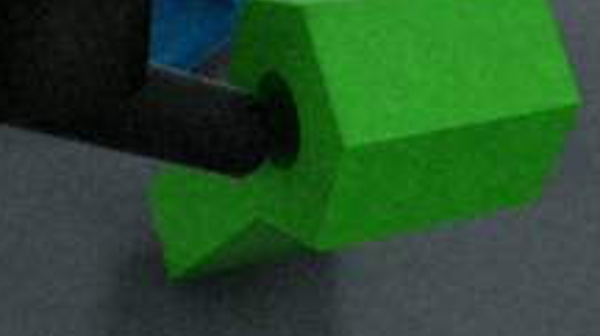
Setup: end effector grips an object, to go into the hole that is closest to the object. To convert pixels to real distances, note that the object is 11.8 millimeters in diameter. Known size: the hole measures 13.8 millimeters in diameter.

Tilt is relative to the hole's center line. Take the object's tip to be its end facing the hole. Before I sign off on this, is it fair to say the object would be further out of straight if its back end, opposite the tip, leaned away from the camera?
No
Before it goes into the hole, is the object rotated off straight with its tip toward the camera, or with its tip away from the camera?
It's rotated with its tip away from the camera.
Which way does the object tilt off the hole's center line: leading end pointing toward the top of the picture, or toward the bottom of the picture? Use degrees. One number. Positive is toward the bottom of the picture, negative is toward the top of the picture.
19.7
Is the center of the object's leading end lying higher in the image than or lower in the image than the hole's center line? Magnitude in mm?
1.8 mm lower
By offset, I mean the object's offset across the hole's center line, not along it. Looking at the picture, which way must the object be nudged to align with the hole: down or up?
Up
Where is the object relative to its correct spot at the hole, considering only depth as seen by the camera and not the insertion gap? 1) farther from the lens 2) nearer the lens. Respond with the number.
1
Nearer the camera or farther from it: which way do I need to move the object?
Nearer the camera.
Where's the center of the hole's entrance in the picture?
(276, 120)
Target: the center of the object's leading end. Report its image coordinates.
(253, 137)
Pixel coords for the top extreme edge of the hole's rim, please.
(267, 69)
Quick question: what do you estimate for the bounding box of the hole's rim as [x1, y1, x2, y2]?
[255, 70, 300, 170]
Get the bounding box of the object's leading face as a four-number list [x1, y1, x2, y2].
[227, 96, 280, 179]
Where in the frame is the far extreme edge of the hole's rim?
(256, 124)
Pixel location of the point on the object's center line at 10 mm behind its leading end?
(194, 122)
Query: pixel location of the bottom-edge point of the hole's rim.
(285, 170)
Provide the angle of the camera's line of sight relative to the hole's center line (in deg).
65.2
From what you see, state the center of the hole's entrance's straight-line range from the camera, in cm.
14.6 cm
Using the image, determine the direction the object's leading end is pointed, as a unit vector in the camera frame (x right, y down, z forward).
[0.77, 0.13, 0.62]
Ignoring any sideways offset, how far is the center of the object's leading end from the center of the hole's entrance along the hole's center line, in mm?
3.3 mm
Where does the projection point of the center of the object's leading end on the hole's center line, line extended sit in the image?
(254, 124)
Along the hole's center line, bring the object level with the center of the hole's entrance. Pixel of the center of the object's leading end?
(274, 134)
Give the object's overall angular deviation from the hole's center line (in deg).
24.7
